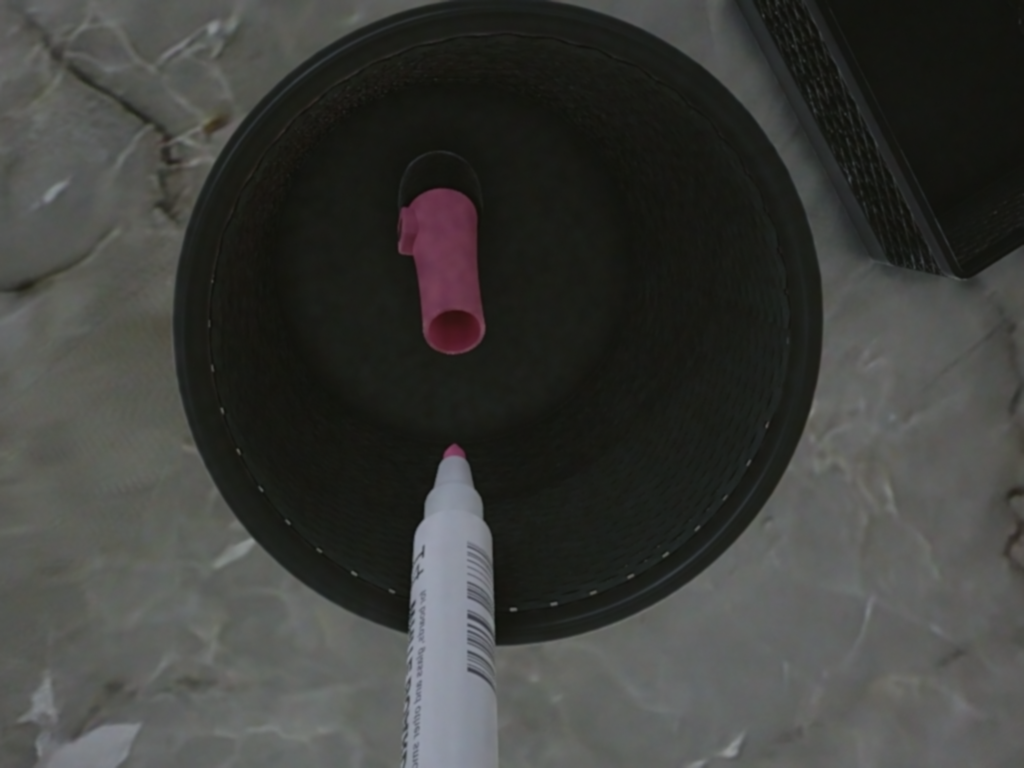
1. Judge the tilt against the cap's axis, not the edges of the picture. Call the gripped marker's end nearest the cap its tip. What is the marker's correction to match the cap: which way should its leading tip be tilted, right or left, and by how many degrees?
Left, 4 degrees
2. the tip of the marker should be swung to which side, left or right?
left
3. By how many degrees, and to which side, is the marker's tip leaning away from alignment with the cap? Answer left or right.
4 degrees, right
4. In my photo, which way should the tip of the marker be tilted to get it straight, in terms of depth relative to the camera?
Toward the camera
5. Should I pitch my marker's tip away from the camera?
No.
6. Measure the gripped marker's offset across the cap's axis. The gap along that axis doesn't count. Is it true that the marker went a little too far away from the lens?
Yes
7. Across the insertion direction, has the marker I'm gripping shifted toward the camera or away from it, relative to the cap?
It has shifted away from the camera.
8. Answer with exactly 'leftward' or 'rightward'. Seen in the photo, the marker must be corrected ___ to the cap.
rightward
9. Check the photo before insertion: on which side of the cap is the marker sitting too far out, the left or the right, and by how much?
The left, 2.1 mm
